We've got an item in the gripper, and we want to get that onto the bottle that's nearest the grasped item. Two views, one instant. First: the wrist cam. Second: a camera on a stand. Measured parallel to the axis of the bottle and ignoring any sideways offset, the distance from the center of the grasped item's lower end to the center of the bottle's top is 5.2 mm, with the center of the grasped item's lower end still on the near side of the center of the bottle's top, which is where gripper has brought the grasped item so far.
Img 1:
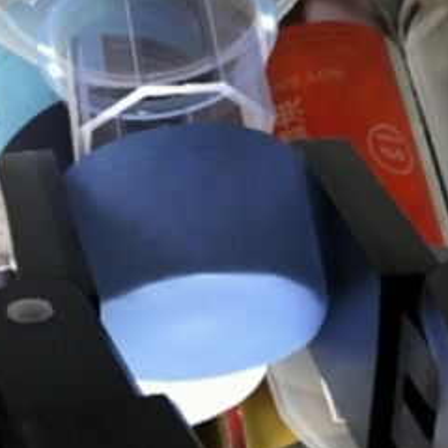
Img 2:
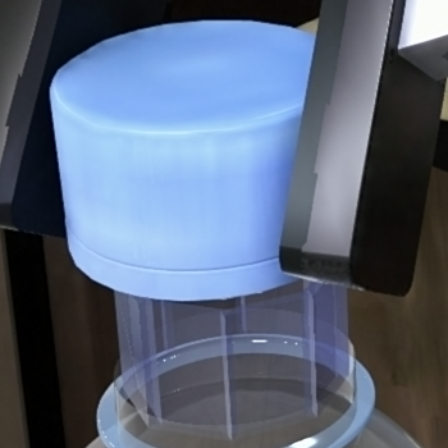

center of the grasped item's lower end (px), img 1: [176, 192]
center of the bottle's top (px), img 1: [174, 147]
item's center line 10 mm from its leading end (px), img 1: [187, 266]
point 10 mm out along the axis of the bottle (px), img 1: [185, 215]
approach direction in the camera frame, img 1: [-0.04, -0.82, 0.58]
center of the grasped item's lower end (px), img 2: [217, 227]
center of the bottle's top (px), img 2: [231, 263]
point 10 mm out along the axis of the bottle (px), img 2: [226, 179]
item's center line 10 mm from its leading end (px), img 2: [209, 143]
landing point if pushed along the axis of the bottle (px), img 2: [220, 271]
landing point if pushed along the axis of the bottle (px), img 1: [170, 158]
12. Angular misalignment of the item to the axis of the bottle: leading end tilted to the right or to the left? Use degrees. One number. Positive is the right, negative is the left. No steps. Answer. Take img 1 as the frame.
0
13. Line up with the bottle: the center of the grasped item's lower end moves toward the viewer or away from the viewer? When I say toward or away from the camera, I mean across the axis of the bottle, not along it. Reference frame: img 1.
toward
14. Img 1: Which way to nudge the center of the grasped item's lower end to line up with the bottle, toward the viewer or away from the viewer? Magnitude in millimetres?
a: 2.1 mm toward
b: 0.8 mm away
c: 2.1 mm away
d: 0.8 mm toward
a
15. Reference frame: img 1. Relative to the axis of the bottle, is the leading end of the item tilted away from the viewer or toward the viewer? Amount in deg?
toward, 5°
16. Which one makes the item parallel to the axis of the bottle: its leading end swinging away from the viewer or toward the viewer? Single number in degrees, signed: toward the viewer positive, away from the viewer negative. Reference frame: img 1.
-5
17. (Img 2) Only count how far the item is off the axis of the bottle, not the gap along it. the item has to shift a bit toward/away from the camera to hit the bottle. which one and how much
away, 1.8 mm
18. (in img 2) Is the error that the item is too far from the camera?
No
